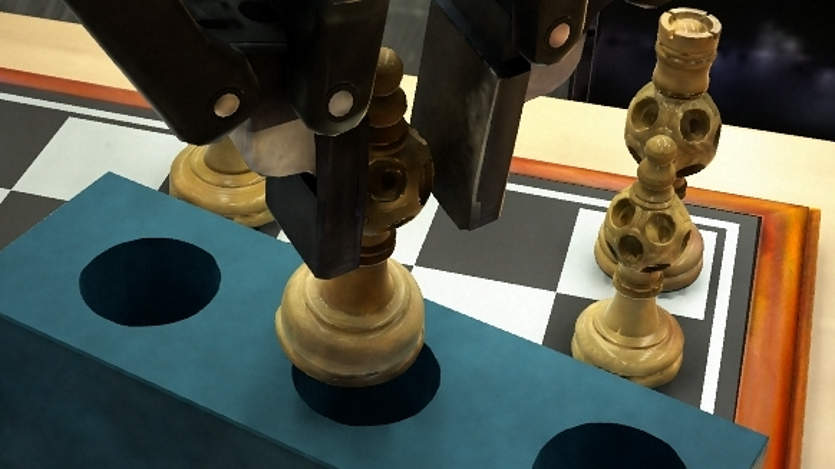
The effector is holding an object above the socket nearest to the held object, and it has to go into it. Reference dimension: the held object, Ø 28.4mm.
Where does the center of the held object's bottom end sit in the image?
(350, 331)
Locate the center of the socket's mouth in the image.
(366, 373)
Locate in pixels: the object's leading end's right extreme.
(425, 335)
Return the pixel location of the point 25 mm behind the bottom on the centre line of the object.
(360, 241)
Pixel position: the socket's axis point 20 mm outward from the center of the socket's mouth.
(368, 295)
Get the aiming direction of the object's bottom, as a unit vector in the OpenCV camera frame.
[-0.12, 0.68, 0.72]
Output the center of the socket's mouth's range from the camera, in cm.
30.2 cm
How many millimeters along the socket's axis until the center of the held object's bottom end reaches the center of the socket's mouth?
13 mm
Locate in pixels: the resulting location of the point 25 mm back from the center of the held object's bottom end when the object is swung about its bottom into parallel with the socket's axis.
(351, 227)
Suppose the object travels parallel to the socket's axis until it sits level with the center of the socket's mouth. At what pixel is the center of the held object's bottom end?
(349, 380)
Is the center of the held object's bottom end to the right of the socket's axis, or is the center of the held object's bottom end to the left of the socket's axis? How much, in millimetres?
3 mm left
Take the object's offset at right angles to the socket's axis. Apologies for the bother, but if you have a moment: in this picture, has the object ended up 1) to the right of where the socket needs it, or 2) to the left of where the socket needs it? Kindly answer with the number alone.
2
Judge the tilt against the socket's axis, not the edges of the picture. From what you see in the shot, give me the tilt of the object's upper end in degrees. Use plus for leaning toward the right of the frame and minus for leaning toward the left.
4°
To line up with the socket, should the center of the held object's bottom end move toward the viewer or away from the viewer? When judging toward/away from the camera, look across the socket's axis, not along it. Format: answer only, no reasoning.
Away
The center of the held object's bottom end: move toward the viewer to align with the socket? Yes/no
No
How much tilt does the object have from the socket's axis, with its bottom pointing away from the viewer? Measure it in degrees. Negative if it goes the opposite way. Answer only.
9
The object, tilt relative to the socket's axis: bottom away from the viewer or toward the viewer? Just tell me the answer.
Away
